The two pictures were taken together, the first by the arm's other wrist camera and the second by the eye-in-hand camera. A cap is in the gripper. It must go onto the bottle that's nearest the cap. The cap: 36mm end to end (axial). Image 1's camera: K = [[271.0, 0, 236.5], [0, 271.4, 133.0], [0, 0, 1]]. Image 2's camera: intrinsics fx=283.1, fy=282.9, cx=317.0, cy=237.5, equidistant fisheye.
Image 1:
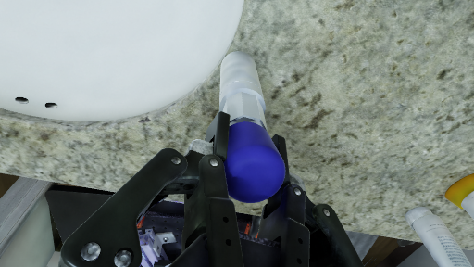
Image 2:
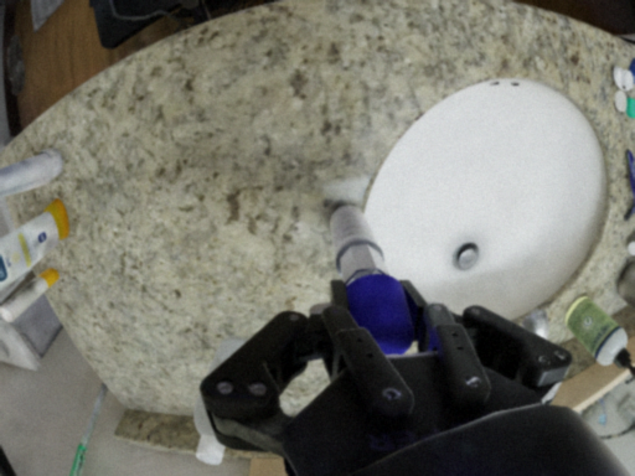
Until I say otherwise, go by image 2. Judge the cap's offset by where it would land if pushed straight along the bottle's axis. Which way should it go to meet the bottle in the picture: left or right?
Left

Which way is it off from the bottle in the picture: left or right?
Right

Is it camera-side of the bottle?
Yes.

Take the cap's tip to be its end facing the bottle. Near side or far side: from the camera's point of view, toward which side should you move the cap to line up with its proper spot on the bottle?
Far side

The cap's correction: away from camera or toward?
Away from the camera.

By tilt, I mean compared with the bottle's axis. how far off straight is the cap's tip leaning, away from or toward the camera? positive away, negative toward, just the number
-11°

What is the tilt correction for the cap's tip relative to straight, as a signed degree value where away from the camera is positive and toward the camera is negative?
+11°

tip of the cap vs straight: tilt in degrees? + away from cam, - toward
-11°

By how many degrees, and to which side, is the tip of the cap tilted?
6° to the right

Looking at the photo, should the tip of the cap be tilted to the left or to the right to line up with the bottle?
To the left.

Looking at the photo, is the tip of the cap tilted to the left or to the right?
To the right.
